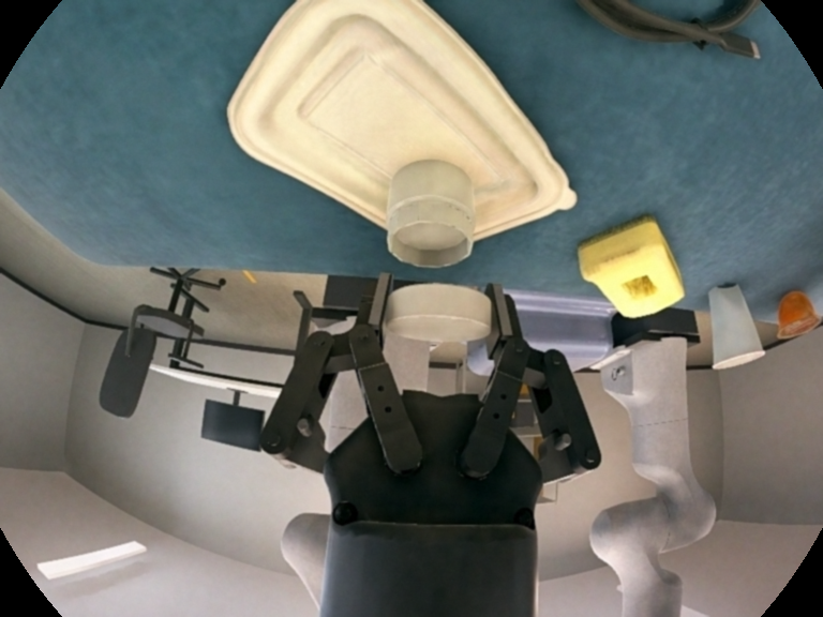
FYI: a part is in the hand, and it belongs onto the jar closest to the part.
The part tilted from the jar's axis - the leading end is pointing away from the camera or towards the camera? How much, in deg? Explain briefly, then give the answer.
If it were straight, the part would be seen about 67° from end-on
It's seen about 71° from end-on
Its rear end leans 71 - 67 = 4° away from the camera, so its leading end points towards the camera
=> Towards, 4°

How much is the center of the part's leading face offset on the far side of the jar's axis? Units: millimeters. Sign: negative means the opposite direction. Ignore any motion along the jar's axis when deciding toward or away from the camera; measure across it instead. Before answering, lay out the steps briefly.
Leading end at [439, 302], jar at [429, 246]
Gap along the axis ≈ 29.9 mm
Pushed straight on, it lands at [441, 253]
Its miss has a component of 6.2 px away from the camera
Scale that way ≈ 0.95 px/mm
Offset = 6.2 / 0.95 = 6.5 mm
=> +6.5

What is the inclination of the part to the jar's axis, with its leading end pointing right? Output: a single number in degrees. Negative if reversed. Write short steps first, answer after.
Leading end at [439, 302]
10 mm back along its center line: [438, 320]
If it were straight, that would be at [439, 319]
The difference has a component of 0.3 px left
At about 1.94 px/mm, that's 0.3 / 1.94 = 0.2 mm
Its rear end leans asin(0.2 / 10) = 1° that way, so its leading end points right
=> +1
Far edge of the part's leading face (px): [438, 316]
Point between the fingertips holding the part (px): [439, 292]
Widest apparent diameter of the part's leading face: 102 px
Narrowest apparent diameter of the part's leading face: 33 px
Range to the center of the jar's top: 17.7 cm
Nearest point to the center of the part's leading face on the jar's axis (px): [427, 296]
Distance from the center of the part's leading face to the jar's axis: 9.1 mm
